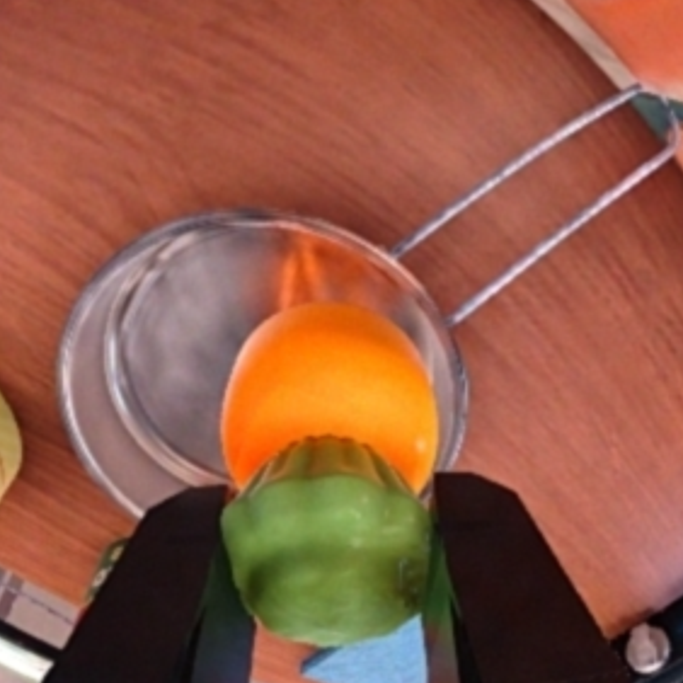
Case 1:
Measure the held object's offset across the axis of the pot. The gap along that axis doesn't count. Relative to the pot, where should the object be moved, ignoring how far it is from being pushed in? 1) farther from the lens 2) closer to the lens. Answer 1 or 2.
1

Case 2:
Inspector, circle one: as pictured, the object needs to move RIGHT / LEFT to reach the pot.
Left

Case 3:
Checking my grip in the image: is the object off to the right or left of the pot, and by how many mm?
Right, 15.4 mm

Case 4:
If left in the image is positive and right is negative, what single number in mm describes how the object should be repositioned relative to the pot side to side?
+15.4 mm

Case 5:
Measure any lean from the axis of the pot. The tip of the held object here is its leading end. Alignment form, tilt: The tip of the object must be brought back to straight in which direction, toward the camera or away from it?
The tip must be brought back 5° away from the camera.

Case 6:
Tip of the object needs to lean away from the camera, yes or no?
Yes
